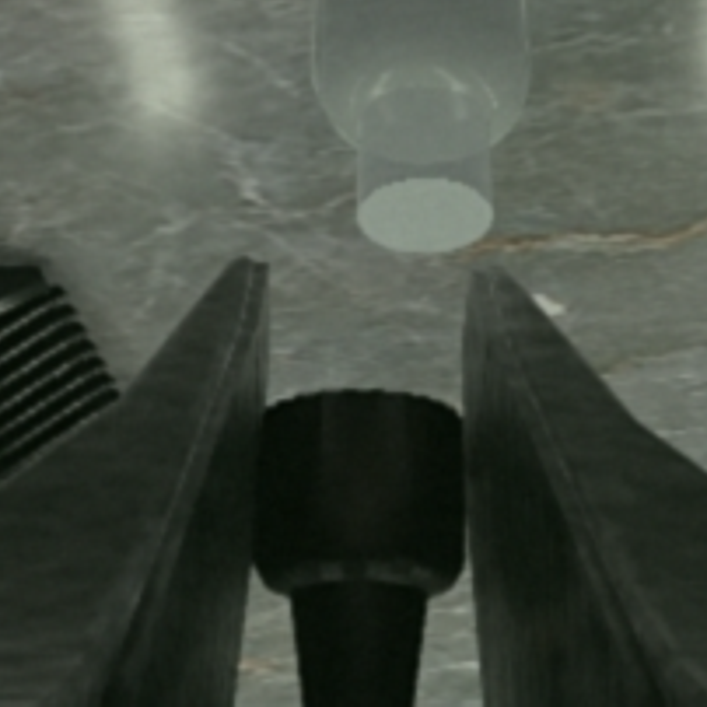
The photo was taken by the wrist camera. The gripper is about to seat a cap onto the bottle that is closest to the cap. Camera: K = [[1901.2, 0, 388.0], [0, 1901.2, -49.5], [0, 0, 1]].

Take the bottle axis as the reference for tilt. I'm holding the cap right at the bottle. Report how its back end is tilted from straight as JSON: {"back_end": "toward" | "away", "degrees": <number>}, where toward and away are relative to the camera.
{"back_end": "away", "degrees": 11}
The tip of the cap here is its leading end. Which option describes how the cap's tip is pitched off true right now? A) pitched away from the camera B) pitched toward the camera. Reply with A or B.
B
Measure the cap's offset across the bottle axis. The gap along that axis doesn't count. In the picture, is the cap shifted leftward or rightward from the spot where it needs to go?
It's shifted leftward.
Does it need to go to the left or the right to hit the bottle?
right
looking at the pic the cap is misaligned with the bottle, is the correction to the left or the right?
to the right
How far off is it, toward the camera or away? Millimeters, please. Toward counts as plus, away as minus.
+8.4 mm
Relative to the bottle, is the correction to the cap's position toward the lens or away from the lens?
Away from the lens
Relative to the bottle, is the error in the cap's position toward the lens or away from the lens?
Toward the lens
